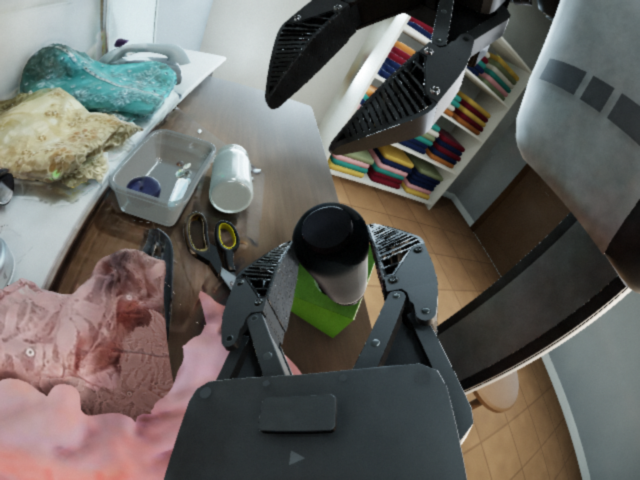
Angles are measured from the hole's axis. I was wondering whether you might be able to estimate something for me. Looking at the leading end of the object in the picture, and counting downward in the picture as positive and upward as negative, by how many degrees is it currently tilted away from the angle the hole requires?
+10°
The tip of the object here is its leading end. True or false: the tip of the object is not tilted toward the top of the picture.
True
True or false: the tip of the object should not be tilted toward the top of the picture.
False
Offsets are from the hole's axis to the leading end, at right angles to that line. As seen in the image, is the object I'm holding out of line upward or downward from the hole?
downward
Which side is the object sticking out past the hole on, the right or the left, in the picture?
right
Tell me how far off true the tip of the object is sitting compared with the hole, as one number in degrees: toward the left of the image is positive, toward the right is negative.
-3°
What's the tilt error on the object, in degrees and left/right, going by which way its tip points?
3° right
